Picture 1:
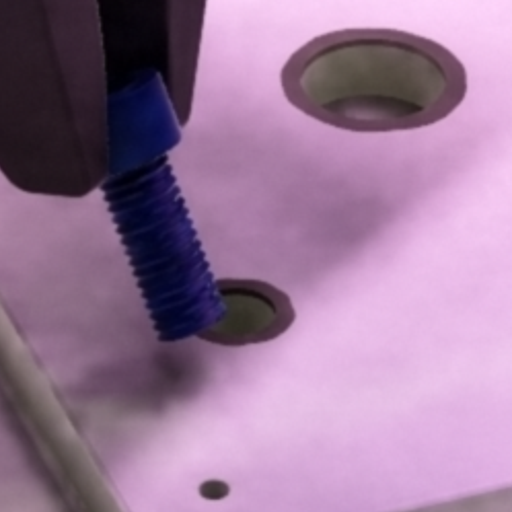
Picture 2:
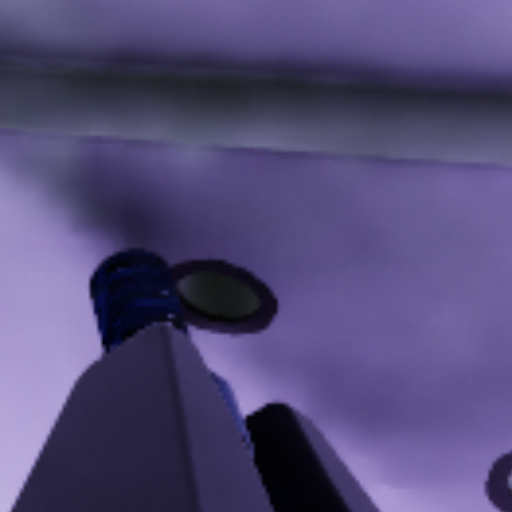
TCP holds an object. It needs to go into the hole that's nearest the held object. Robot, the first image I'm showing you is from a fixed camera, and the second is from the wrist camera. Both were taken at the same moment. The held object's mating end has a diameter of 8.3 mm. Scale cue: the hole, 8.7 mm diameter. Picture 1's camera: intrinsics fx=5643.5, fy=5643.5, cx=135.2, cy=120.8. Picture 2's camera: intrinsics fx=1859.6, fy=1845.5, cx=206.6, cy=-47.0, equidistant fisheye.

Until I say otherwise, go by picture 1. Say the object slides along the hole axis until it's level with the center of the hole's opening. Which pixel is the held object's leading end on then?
[192, 360]
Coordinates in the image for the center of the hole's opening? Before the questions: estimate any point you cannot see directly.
[236, 311]
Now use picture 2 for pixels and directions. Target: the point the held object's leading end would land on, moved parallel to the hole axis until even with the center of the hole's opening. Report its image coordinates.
[141, 246]
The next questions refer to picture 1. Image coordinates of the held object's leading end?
[192, 326]
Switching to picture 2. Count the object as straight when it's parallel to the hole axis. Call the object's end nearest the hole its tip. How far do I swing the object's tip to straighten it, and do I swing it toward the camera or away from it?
21°, toward the camera
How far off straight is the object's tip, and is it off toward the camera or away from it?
21°, away from the camera
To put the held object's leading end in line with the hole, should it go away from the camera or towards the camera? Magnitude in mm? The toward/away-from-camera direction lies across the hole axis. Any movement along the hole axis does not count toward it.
away, 5.1 mm
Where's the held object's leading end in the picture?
[129, 281]
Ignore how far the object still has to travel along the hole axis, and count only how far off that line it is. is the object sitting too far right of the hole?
no
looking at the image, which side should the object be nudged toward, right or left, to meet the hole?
right
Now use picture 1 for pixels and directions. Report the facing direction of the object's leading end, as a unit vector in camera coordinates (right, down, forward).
[0.35, 0.91, 0.21]
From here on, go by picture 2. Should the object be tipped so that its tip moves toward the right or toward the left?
Its tip should move toward the right.
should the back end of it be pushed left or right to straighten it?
left
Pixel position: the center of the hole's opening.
[217, 298]
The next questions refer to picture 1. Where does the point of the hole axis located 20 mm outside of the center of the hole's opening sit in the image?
[237, 163]
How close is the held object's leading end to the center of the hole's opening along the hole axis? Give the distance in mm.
4.6 mm
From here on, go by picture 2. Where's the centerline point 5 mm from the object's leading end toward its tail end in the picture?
[138, 312]
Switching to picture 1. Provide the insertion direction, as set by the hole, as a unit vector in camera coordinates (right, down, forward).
[0.00, 0.83, 0.56]
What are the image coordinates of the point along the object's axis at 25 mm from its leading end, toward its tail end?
[112, 117]
